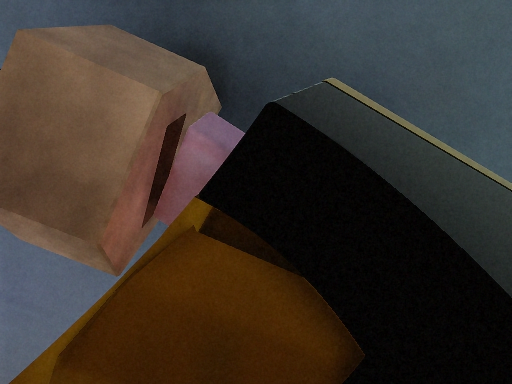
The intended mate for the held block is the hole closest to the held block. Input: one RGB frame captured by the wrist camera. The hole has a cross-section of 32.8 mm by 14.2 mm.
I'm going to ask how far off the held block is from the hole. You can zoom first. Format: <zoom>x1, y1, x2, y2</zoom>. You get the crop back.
<zoom>0, 0, 290, 290</zoom>
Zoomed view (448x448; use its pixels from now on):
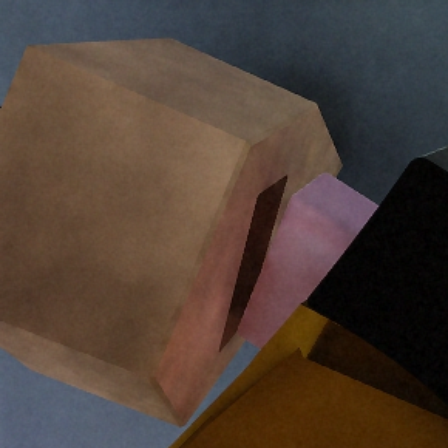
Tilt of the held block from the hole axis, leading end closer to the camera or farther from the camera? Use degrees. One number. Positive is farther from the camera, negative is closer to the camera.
+2
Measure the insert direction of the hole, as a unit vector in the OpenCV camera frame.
[-0.92, -0.39, -0.08]
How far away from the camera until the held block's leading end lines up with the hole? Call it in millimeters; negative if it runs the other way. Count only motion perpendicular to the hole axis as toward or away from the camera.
+5.7
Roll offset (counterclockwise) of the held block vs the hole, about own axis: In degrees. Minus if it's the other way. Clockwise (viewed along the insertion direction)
+7
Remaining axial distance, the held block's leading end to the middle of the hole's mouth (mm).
3.9 mm
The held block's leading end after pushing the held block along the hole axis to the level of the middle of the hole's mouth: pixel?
(252, 246)
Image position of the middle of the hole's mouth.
(251, 267)
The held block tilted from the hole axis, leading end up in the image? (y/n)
Yes
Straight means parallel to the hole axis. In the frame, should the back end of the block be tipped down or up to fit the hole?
up
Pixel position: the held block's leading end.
(275, 256)
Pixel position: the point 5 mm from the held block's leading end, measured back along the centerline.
(301, 273)
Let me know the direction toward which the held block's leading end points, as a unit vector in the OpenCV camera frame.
[-0.84, -0.54, -0.04]
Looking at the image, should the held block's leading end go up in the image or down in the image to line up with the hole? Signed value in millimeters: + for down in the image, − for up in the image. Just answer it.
+3.1
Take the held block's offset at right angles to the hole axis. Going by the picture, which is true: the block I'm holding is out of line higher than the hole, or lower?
higher
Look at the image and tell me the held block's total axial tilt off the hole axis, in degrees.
10
